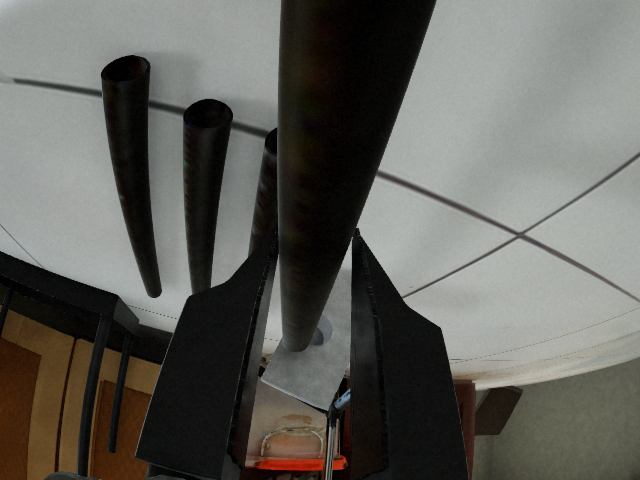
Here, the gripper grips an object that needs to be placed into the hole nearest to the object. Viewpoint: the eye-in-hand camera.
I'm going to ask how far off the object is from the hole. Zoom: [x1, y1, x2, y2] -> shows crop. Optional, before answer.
[240, 260, 370, 390]
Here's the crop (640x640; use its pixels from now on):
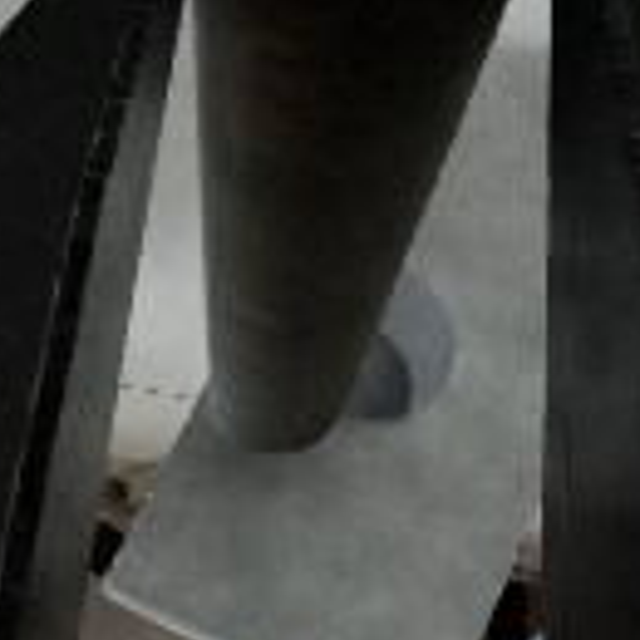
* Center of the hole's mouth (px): (374, 345)
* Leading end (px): (276, 390)
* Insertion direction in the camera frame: [-0.16, 0.47, 0.87]
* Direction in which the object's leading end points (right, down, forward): [-0.10, 0.49, 0.87]

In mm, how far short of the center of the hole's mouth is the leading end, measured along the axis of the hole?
Can't tell exactly when looking along the axis: roughly 0 to 17 mm. A side view would help.
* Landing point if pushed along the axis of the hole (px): (274, 394)

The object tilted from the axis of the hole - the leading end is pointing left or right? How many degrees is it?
3.5° right

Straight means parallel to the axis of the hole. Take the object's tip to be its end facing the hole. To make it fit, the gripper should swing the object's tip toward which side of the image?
Left

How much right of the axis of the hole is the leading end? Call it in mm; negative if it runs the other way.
-13

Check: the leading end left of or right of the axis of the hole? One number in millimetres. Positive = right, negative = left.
-13

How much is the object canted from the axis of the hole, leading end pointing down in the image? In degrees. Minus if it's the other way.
1.0

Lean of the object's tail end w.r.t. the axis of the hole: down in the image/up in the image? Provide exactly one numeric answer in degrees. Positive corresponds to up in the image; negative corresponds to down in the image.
1.0

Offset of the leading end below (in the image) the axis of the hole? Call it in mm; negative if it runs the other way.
7

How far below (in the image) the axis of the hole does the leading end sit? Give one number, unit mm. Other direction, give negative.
7
